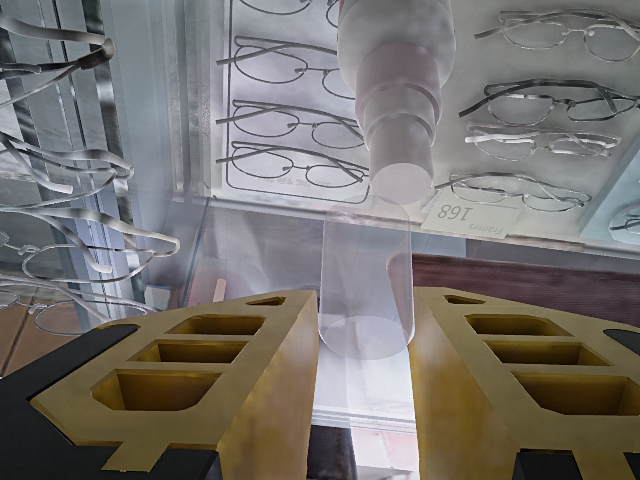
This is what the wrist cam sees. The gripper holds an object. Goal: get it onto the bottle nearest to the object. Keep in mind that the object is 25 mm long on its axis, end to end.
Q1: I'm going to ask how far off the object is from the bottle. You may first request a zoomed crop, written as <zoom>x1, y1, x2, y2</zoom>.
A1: <zoom>220, 110, 480, 370</zoom>
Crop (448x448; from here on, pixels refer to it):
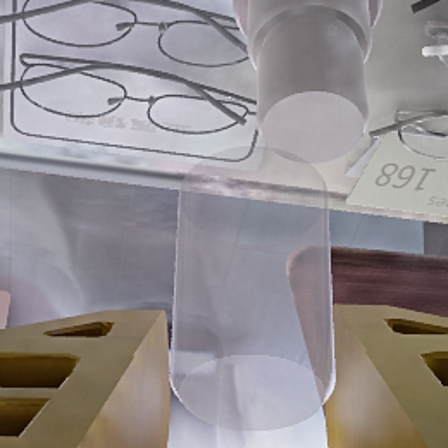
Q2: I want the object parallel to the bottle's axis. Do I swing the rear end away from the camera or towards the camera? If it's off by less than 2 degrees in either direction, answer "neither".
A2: neither
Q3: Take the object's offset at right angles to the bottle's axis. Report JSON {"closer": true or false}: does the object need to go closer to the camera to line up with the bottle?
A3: {"closer": true}
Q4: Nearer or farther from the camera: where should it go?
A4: nearer
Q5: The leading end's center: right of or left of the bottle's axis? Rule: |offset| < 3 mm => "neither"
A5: Left
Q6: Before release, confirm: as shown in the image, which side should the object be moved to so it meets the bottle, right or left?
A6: Right
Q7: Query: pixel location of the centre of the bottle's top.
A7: (312, 128)
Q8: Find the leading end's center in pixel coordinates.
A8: (253, 198)
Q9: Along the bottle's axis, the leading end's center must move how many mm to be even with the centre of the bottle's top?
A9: 8 mm
